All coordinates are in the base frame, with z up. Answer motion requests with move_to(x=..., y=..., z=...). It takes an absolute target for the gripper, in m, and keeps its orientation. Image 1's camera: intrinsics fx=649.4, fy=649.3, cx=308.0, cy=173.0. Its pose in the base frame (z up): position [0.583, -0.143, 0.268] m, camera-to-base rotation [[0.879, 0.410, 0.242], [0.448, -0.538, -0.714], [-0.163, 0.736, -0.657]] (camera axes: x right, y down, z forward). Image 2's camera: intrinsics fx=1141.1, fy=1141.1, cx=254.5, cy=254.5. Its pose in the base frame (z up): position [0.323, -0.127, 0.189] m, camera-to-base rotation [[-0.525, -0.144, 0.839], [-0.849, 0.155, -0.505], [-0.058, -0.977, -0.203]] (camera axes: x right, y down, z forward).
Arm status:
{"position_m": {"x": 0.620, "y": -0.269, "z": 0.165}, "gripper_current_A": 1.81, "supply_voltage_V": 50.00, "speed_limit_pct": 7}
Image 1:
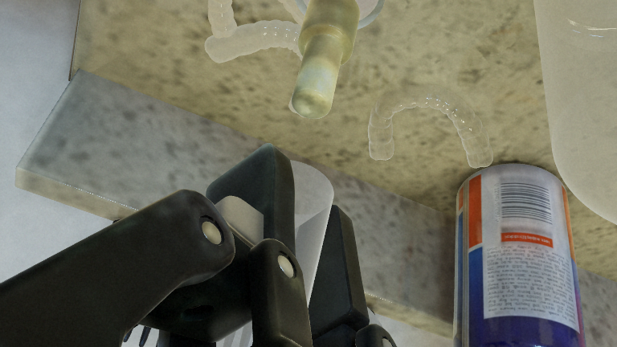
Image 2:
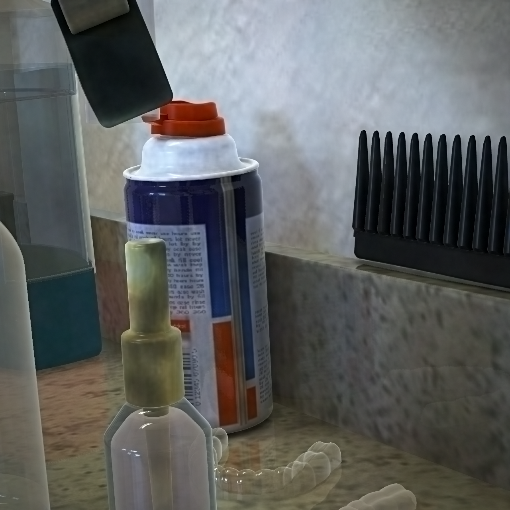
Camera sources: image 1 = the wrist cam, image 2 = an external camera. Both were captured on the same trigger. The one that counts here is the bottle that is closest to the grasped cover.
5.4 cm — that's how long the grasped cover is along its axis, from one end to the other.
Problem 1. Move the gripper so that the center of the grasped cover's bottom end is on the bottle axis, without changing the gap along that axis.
move_to(x=0.621, y=-0.273, z=0.165)
